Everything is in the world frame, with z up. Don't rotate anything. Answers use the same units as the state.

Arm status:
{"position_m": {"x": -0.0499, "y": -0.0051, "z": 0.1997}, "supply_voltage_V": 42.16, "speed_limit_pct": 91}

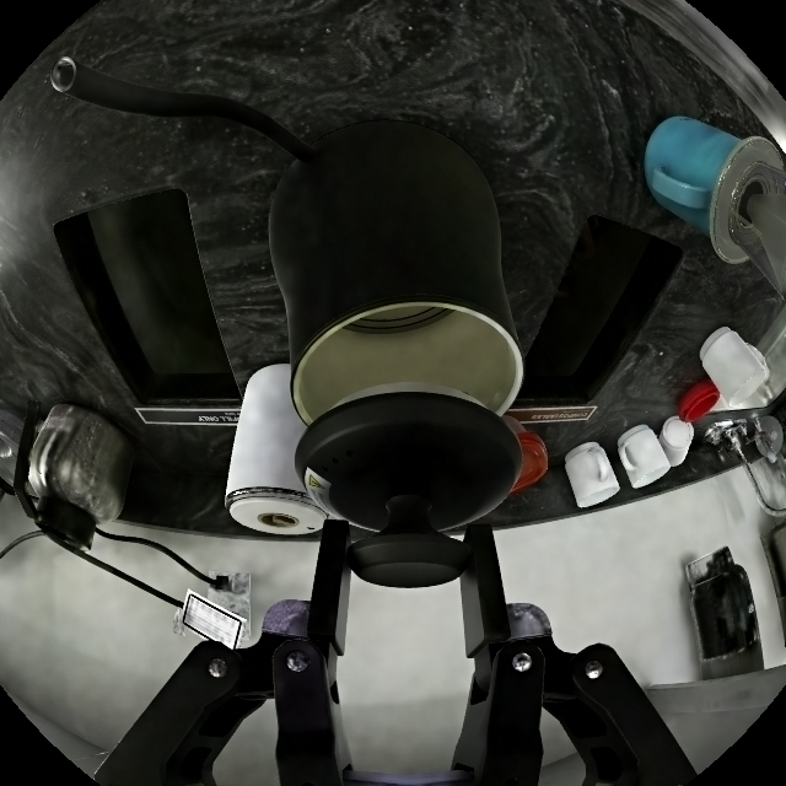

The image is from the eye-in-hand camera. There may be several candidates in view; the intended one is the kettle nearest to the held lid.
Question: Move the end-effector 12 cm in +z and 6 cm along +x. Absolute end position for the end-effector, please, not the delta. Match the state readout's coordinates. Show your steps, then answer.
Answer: Now at {"x": -0.0499, "y": -0.0051, "z": 0.1997}
Move by {"x": 0.0600, "y": 0.0000, "z": 0.1200}
x: -0.0499 + 0.0600 = 0.0101
y: -0.0051 + 0.0000 = -0.0051
z: 0.1997 + 0.1200 = 0.3197
Answer: {"x": 0.0101, "y": -0.0051, "z": 0.3197}

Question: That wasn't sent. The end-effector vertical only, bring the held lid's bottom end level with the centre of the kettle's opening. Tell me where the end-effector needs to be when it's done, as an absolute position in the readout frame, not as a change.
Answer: {"x": -0.0499, "y": -0.0051, "z": 0.1906}
